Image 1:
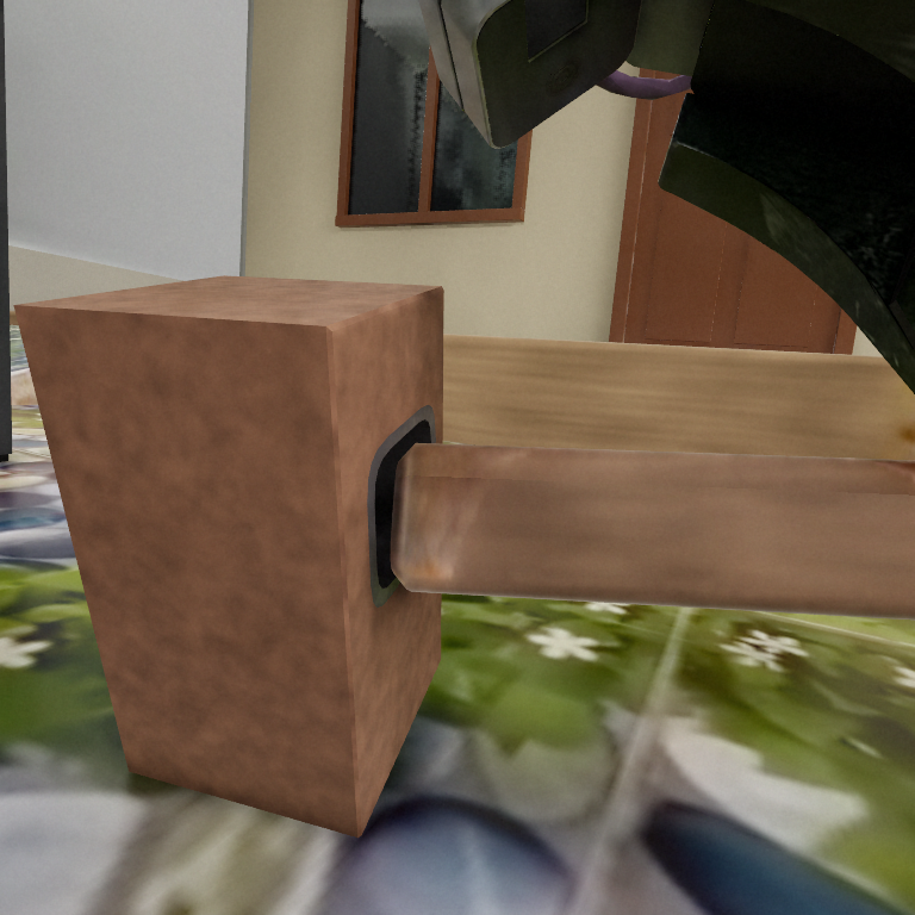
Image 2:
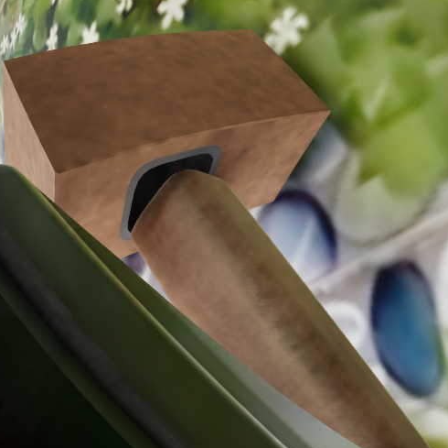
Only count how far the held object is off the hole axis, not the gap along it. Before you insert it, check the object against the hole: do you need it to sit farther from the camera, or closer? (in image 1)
Farther

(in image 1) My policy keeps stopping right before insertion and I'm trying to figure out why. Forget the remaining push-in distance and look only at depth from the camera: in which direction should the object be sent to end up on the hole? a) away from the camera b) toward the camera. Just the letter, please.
a

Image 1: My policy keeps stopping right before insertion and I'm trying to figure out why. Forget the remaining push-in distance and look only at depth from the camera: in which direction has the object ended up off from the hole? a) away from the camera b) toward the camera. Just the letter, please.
b

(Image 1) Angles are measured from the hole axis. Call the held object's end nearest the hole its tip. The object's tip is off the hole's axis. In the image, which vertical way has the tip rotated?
Down

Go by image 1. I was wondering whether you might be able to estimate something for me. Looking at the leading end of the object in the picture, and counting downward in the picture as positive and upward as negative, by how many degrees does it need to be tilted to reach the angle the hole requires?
-5.9°

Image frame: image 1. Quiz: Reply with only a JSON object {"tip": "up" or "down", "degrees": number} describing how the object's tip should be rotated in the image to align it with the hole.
{"tip": "up", "degrees": 5.9}

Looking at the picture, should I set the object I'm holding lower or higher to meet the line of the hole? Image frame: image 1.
higher

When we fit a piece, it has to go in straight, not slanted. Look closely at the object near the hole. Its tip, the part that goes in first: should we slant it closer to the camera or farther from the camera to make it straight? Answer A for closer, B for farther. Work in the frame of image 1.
B

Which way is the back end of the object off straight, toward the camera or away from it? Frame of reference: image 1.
Away from the camera, by 3.8°.
